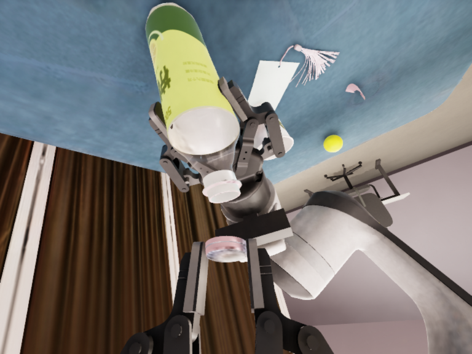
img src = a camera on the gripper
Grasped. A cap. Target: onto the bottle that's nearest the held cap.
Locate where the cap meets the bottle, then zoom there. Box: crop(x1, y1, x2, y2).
crop(170, 150, 290, 270)
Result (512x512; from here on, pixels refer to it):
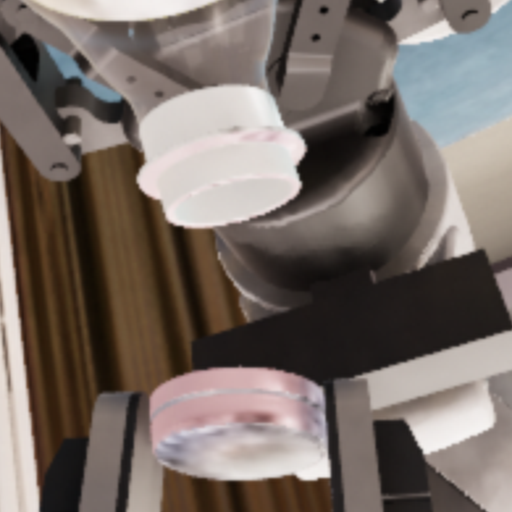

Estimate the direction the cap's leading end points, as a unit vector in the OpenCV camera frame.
[-0.03, -0.76, 0.65]

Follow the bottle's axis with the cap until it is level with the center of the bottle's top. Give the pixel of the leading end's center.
(196, 211)

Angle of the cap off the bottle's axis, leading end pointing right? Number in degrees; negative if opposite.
12

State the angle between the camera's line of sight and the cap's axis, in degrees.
70°

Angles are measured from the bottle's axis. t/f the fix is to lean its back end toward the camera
false

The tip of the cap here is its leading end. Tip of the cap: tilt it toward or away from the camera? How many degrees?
Toward, 16°

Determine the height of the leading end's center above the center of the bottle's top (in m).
0.033 m

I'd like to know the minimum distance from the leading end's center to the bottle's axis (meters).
0.007 m
